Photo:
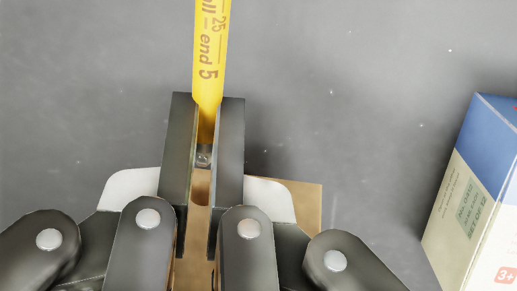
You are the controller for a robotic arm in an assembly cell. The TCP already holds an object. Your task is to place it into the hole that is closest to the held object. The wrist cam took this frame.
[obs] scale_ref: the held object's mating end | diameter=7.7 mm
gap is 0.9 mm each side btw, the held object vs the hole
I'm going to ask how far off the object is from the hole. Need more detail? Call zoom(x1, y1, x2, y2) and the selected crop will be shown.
zoom(100, 70, 290, 260)
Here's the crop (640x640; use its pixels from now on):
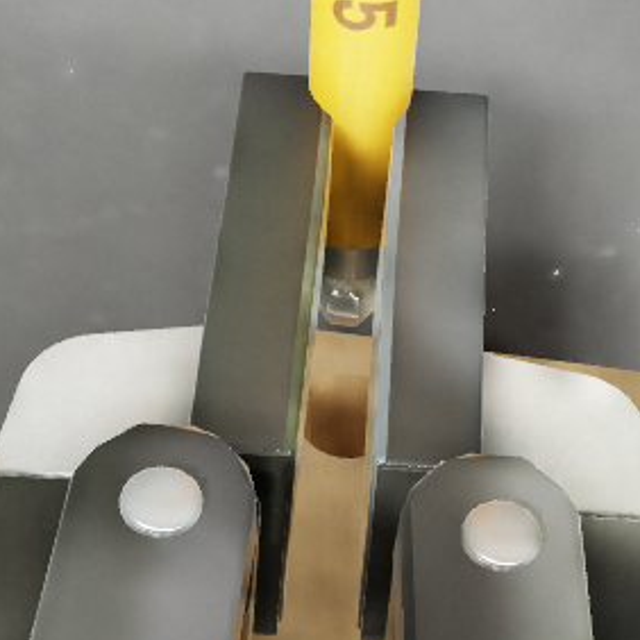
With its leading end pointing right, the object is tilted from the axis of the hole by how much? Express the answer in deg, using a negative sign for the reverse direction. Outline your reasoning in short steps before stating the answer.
Leading end at (345, 309)
30 mm back along its center line: (362, 41)
If it were straight, that would be at (357, 58)
The difference has a component of 4.1 px right
At about 13.84 px/mm, that's 4.1 / 13.84 = 0.3 mm
Its tail end leans asin(0.3 / 30) = 1° that way, so its leading end points left
Answer: -1
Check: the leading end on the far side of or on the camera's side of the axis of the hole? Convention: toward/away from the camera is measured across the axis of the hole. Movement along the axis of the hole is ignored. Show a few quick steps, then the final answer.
Leading end at (345, 309), hole at (348, 415)
Gap along the axis ≈ 21.4 mm
Pushed straight in, it lands at (339, 450)
Its miss has a component of 35.1 px towards the camera
Scale that way ≈ 9.04 px/mm
Offset = 35.1 / 9.04 = 3.9 mm
Answer: Camera's side
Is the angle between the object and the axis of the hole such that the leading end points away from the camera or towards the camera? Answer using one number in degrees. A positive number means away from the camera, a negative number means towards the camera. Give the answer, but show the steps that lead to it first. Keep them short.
If it were straight, the object would be seen about 37° from end-on
It's seen about 41° from end-on
Its tail end leans 41 - 37 = 4° away from the camera, so its leading end points towards the camera
Answer: -4
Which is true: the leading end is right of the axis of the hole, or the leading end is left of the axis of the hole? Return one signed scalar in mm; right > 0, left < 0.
-0.7
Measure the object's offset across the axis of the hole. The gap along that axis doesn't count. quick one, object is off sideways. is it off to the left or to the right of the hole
to the left
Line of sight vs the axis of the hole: 34 degrees
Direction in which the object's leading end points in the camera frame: [-0.11, 0.67, 0.74]
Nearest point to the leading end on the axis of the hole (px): (356, 273)
